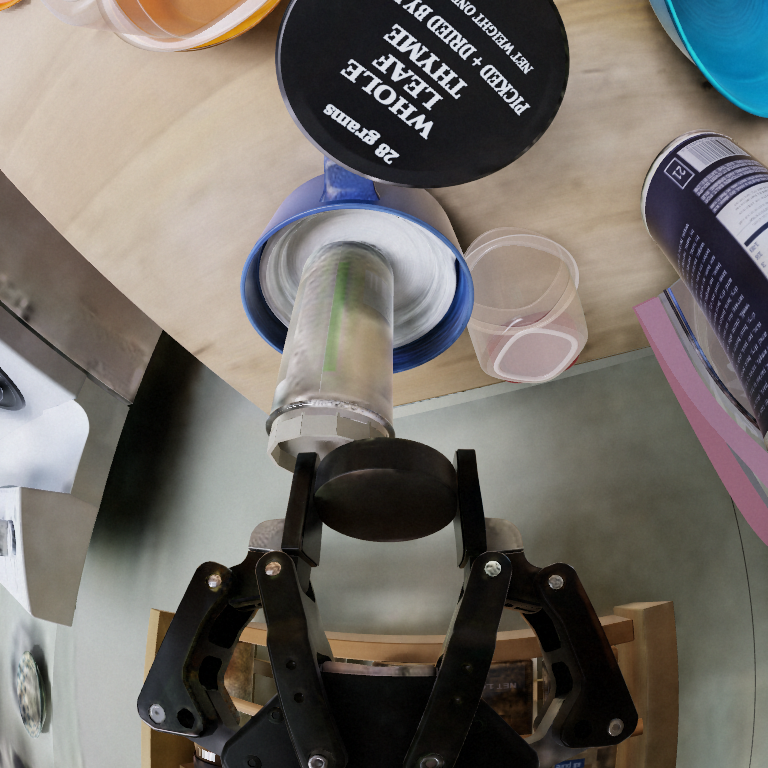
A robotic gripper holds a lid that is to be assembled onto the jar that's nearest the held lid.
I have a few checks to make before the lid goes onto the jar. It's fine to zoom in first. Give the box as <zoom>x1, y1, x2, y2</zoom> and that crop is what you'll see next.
<zoom>240, 290, 600, 650</zoom>
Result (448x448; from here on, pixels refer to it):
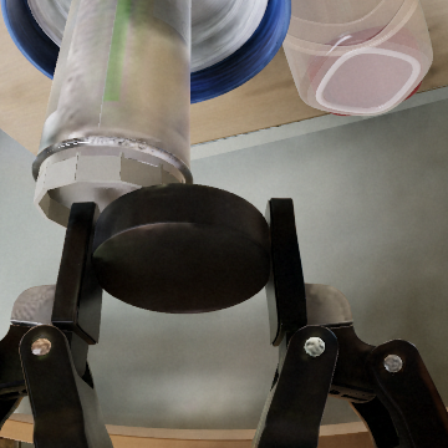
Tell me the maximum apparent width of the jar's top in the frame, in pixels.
150 px
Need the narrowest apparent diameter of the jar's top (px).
58 px
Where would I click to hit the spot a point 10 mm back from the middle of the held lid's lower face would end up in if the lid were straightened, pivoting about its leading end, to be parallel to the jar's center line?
x=181, y=273
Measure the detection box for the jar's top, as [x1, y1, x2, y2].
[34, 179, 183, 239]
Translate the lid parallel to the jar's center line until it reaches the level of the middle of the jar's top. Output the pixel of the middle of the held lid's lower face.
x=182, y=219
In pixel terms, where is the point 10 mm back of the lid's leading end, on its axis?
x=181, y=269
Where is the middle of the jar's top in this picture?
x=108, y=213
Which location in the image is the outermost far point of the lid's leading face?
x=175, y=282
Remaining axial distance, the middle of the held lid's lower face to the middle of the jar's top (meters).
0.006 m
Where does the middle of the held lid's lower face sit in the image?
x=182, y=239
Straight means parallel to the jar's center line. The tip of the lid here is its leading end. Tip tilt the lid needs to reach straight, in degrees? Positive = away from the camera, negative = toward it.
-14°
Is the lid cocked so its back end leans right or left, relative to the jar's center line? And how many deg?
left, 2°
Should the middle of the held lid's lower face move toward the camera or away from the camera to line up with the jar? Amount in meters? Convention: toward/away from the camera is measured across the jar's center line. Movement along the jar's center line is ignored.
toward, 0.001 m
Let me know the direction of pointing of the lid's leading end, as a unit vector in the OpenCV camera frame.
[0.02, -0.65, 0.76]
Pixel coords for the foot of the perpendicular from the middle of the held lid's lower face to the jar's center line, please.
x=106, y=234
